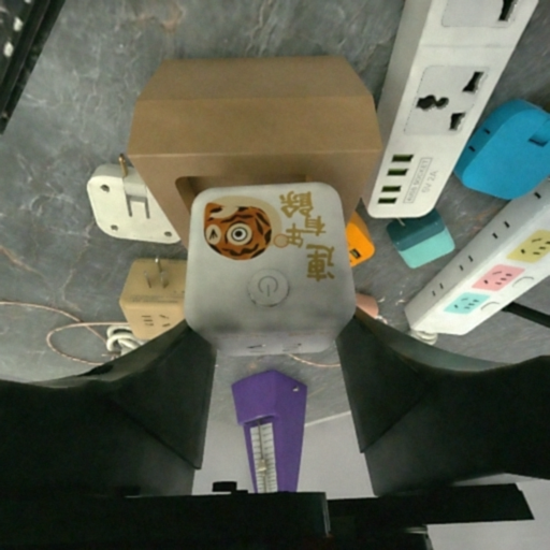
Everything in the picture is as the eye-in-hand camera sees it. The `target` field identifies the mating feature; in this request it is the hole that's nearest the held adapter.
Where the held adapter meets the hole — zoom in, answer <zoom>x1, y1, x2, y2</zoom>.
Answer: <zoom>130, 70, 460, 400</zoom>
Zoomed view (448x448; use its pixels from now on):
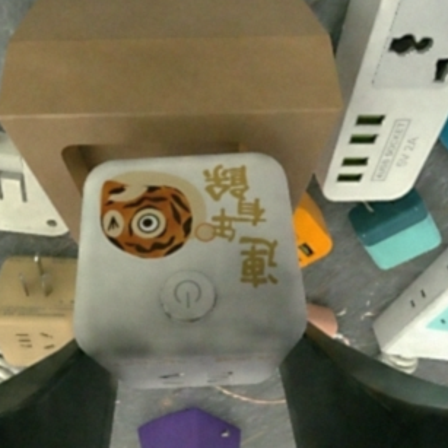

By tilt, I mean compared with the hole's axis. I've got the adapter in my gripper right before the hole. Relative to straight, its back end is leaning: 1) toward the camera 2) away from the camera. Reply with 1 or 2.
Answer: 1

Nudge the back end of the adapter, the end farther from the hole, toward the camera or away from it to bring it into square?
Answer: Away from it
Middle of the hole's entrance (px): [161, 195]
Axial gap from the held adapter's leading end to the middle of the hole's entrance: 13.5 mm

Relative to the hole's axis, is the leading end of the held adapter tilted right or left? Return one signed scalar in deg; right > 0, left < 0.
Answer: -1
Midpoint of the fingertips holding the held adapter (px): [193, 302]

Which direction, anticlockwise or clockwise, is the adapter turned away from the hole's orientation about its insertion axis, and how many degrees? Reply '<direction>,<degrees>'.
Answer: anticlockwise,2

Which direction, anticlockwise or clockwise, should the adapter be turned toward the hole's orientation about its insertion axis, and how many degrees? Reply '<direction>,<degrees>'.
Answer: clockwise,2
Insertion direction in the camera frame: [-0.03, -0.94, 0.34]
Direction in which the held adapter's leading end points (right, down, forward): [-0.04, -0.92, 0.39]
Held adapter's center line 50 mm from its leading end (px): [193, 348]

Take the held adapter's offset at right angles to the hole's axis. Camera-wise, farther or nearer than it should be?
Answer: Nearer

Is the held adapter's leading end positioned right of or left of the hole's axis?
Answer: Right

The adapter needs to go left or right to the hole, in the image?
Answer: Left
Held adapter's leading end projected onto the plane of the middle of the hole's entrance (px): [187, 172]
